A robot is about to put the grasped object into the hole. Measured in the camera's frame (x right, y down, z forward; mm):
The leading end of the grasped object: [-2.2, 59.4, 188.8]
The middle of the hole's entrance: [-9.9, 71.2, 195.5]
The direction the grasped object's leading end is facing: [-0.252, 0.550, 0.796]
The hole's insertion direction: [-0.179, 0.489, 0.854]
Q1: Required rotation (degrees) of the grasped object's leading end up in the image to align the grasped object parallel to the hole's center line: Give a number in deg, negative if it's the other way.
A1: 4.7
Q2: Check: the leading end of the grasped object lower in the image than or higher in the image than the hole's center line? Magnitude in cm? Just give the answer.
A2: Higher, 0.69 cm
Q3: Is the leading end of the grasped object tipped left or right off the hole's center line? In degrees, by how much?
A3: Left, 4.3°
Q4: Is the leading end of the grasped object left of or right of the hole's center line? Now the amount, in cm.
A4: Right, 0.55 cm
